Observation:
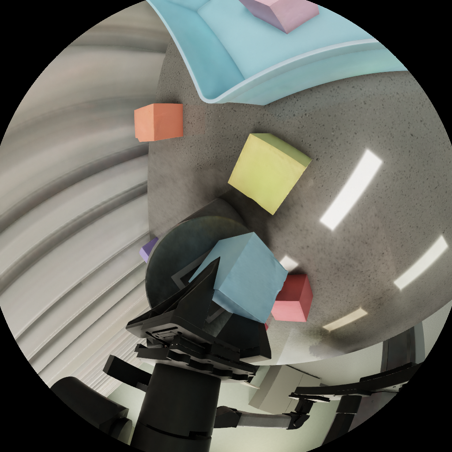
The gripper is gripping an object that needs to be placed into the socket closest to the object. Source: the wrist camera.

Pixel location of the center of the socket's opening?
(215, 284)
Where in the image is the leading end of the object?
(223, 277)
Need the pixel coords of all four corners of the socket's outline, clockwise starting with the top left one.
(179, 278), (221, 248), (245, 287), (209, 316)
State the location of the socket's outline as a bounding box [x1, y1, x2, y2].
[179, 248, 245, 316]
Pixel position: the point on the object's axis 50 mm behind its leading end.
(253, 279)
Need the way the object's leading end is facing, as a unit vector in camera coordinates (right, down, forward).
[-0.56, 0.20, 0.80]
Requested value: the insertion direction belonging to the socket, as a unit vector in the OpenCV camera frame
[-0.46, 0.04, 0.89]
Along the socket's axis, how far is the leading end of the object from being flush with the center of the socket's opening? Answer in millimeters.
8 mm
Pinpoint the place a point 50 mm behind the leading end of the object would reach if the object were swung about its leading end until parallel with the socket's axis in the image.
(248, 289)
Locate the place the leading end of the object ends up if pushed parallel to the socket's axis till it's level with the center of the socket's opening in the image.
(220, 275)
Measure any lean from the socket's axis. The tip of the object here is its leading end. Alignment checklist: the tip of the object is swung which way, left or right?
left
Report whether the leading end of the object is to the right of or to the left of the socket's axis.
Right
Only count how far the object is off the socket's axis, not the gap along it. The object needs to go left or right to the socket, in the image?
Left
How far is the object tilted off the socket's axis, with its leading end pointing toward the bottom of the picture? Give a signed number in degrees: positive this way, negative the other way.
9.6
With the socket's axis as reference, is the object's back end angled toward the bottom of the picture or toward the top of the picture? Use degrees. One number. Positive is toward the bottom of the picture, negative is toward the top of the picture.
-9.6
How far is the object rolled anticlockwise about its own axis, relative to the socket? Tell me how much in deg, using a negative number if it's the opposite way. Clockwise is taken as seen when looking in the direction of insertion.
14.0
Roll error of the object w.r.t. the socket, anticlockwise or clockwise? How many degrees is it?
Anticlockwise, 14.0°
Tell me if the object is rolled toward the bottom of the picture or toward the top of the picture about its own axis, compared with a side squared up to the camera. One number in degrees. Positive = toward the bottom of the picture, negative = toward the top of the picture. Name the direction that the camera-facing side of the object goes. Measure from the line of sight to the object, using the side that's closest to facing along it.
-30.9
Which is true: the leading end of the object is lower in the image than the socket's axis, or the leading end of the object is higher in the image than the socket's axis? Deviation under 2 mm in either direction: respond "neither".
Higher
